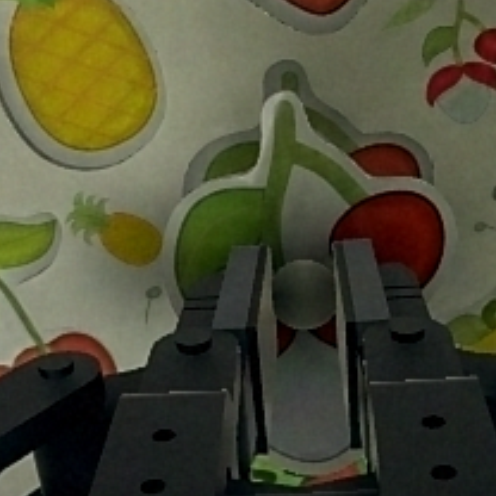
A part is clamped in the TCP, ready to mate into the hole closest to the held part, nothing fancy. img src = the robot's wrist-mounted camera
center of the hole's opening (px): (299,234)
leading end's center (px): (297,293)
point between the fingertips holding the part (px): (304,308)
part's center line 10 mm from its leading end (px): (296,308)
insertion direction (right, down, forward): [-0.01, -0.29, 0.96]
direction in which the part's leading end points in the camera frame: [0.00, -0.19, 0.98]
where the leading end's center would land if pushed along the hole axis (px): (298,237)
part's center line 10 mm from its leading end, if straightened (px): (297,314)
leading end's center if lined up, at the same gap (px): (298,289)
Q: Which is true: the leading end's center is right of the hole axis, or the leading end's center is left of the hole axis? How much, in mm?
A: 0 mm
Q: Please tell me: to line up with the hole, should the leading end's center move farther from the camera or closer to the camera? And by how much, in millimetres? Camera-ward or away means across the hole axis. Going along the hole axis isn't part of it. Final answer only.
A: closer, 1 mm
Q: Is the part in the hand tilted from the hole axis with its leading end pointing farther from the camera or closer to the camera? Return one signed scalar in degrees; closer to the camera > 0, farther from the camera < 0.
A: -6
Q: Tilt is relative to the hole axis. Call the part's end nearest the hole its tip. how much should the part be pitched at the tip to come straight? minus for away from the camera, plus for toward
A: +6°
